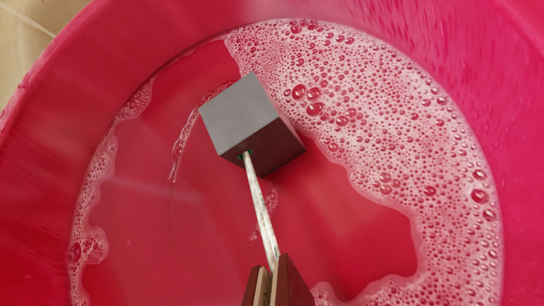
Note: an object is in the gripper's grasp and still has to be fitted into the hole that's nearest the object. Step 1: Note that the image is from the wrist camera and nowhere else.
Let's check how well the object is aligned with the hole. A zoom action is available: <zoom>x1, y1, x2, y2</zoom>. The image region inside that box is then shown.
<zoom>190, 130, 290, 230</zoom>
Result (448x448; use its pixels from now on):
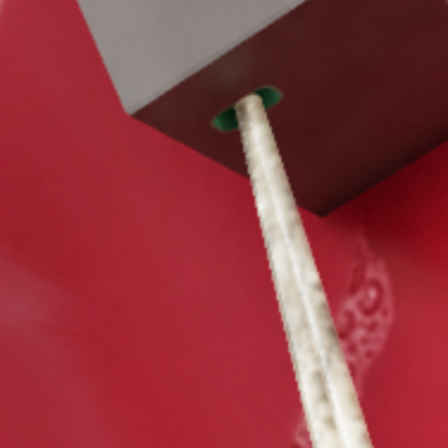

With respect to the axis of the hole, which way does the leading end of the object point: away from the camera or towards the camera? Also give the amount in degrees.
away, 9 degrees

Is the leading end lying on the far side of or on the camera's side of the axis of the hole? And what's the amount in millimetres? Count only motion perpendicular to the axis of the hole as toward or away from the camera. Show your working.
Leading end at (246, 99), hole at (246, 109)
Gap along the axis ≈ 2.1 mm
Pushed straight in, it lands at (239, 84)
Its miss has a component of 25.2 px towards the camera
Scale that way ≈ 3.95 px/mm
Offset = 25.2 / 3.95 = 6.4 mm
So: camera's side, 6.4 mm

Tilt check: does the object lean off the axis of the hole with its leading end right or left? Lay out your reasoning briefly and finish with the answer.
Leading end at (246, 99)
30 mm back along its center line: (311, 332)
If it were straight, that would be at (358, 329)
The difference has a component of 43.4 px left
At about 9.8 px/mm, that's 43.4 / 9.8 = 4.4 mm
Its tail end leans asin(4.4 / 30) = 8° that way, so its leading end points right
So: right

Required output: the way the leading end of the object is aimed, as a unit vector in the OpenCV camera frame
[-0.27, -0.78, 0.56]
